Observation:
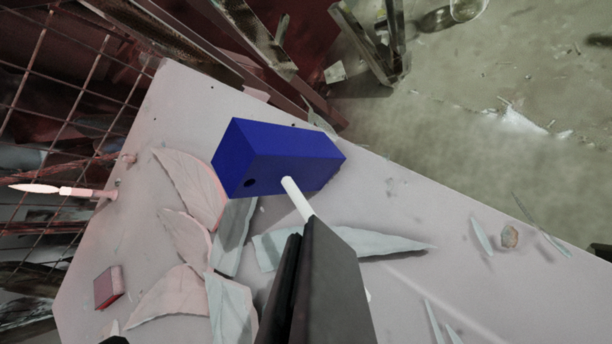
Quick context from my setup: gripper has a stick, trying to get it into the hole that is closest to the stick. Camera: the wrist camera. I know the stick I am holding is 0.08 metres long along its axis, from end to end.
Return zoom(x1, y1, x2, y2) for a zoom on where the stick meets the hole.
zoom(220, 130, 330, 240)
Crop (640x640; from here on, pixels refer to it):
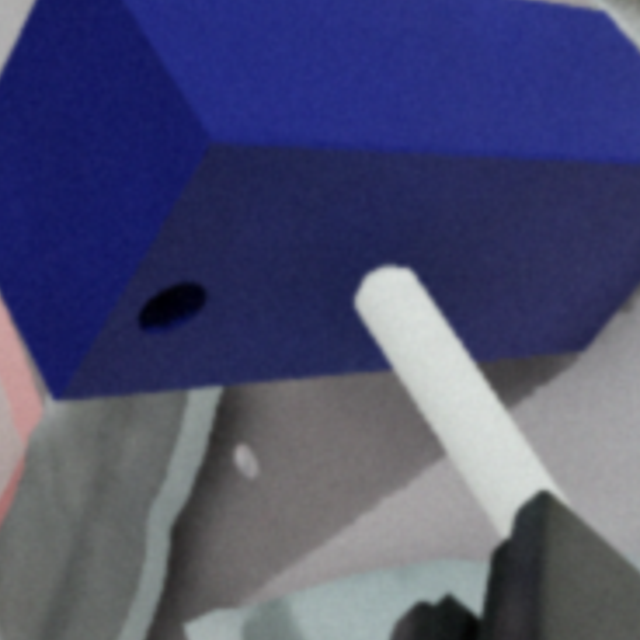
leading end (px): (377, 279)
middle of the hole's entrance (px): (172, 308)
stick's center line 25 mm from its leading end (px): (500, 467)
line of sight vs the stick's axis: 60°
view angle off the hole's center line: 58°
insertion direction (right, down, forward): [-0.52, -0.71, 0.47]
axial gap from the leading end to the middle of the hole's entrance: 9 mm
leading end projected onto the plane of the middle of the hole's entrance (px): (337, 220)
